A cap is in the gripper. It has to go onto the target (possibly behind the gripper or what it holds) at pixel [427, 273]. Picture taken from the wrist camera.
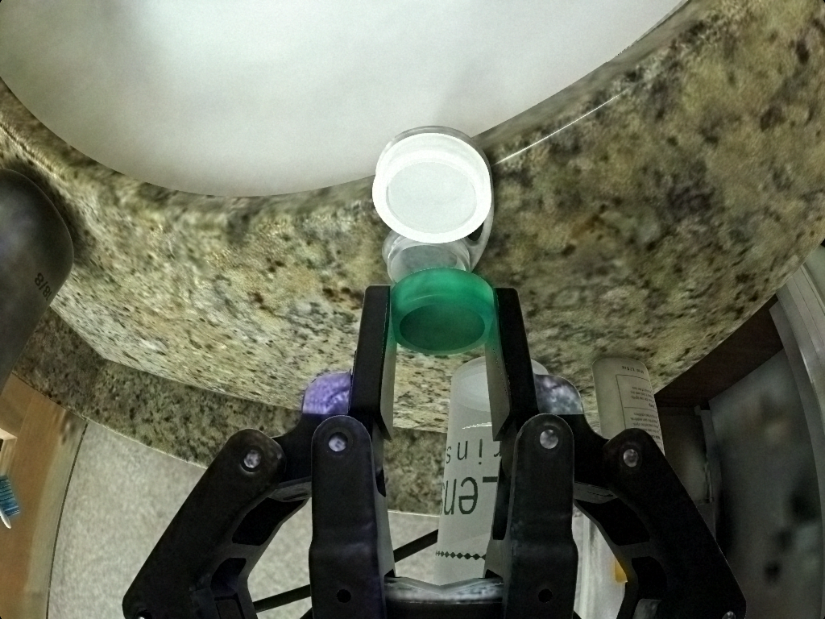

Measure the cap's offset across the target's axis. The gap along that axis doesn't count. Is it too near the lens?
Yes
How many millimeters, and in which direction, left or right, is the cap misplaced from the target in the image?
5.1 mm, right
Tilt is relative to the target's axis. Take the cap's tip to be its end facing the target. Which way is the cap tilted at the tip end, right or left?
Left
